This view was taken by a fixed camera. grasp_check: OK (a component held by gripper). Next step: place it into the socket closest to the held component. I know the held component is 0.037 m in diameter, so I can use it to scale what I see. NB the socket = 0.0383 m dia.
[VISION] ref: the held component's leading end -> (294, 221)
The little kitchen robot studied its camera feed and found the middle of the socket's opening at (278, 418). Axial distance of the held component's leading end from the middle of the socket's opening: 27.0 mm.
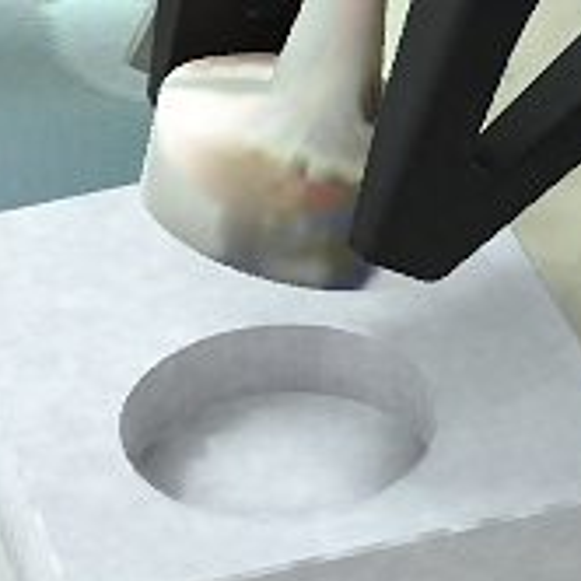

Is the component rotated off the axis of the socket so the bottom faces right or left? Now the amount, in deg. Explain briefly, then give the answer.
Bottom at (294, 221)
20 mm back along its center line: (331, 65)
If it were straight, that would be at (286, 76)
The difference has a component of 46.2 px right
At about 8.83 px/mm, that's 46.2 / 8.83 = 5.2 mm
Its upper end leans asin(5.2 / 20) = 15° that way, so its bottom points left
Answer: 15 deg left
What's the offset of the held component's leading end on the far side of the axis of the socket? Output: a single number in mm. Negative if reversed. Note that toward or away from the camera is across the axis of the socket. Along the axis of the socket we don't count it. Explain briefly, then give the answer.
Bottom at (294, 221), socket at (278, 418)
Gap along the axis ≈ 27.0 mm
Pushed straight in, it lands at (304, 405)
Its miss has a component of 11.4 px away from the camera
Scale that way ≈ 5.04 px/mm
Offset = 11.4 / 5.04 = 2.3 mm
Answer: 2.3
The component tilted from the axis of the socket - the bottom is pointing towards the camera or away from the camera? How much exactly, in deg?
10 deg towards
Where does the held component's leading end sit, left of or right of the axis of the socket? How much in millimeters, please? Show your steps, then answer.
Bottom at (294, 221), socket at (278, 418)
Gap along the axis ≈ 27.0 mm
Pushed straight in, it lands at (304, 405)
Its miss has a component of 26.9 px right
Scale that way ≈ 8.32 px/mm
Offset = 26.9 / 8.32 = 3.2 mm
Answer: 3.2 mm right
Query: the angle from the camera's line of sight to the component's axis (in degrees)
66
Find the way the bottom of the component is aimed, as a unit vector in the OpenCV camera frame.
[-0.17, 0.84, 0.51]
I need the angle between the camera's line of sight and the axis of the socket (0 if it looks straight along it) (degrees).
52
